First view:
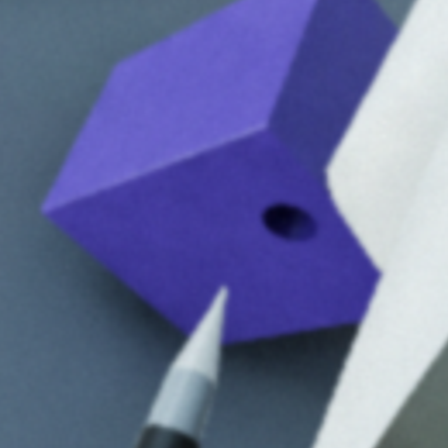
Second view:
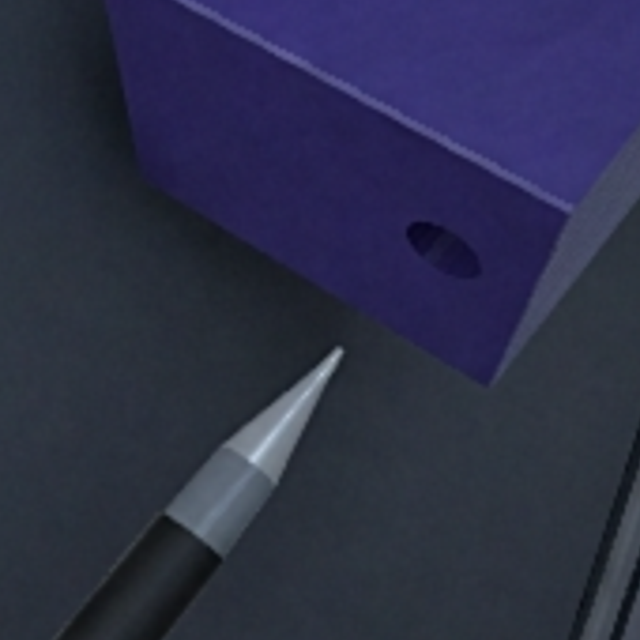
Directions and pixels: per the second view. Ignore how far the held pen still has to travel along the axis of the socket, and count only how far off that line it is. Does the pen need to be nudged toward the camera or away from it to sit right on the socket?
Away from it

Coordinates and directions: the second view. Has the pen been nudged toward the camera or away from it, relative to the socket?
Toward it

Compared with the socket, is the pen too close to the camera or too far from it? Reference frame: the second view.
Too close

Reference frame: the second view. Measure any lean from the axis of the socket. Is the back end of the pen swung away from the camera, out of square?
Yes

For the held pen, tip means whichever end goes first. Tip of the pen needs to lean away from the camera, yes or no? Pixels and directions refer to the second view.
Yes
